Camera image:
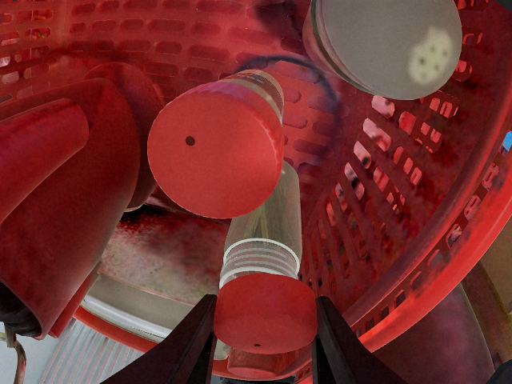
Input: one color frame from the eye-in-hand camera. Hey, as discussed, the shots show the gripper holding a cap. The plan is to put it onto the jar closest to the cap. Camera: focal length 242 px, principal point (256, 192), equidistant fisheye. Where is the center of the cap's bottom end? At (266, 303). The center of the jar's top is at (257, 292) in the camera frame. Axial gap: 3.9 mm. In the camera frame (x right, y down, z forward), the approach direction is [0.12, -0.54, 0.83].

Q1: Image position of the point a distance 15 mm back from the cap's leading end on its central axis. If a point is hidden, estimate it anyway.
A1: (264, 333)
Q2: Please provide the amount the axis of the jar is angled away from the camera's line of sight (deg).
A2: 57°
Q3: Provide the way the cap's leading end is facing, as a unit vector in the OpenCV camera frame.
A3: [0.06, -0.52, 0.85]
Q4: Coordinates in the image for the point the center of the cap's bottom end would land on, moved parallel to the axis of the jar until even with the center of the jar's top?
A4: (267, 296)
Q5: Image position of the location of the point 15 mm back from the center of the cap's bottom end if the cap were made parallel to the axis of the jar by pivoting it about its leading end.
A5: (262, 334)
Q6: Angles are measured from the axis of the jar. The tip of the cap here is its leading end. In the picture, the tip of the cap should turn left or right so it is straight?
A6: right
